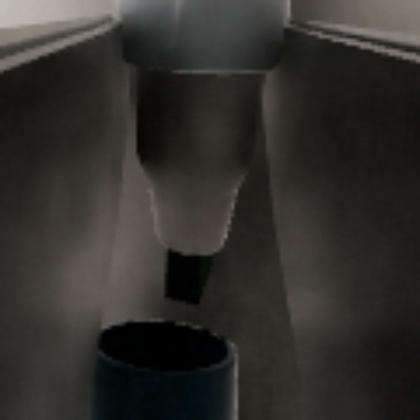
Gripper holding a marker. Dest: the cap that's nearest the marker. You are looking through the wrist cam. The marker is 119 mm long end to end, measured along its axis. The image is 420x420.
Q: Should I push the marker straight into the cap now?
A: No. Swing the marker's back end 11° farther from the camera, pivoting on its leading end. Shift the marker 2 mm left and 4 mm closer to the camera. Then guide it straight in.

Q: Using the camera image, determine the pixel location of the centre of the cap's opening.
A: [161, 343]

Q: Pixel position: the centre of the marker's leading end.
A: [186, 294]

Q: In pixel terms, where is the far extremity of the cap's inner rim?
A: [163, 321]

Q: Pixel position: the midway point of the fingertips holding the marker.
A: [191, 55]

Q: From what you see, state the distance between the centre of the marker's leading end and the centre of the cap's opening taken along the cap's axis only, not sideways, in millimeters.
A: 4

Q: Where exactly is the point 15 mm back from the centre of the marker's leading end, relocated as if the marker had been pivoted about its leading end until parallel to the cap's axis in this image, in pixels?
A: [191, 141]

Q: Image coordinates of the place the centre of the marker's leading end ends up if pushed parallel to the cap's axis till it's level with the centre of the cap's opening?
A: [185, 332]

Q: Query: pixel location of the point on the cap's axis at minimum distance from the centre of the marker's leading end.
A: [163, 303]

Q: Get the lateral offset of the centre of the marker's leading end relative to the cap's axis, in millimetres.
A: 4
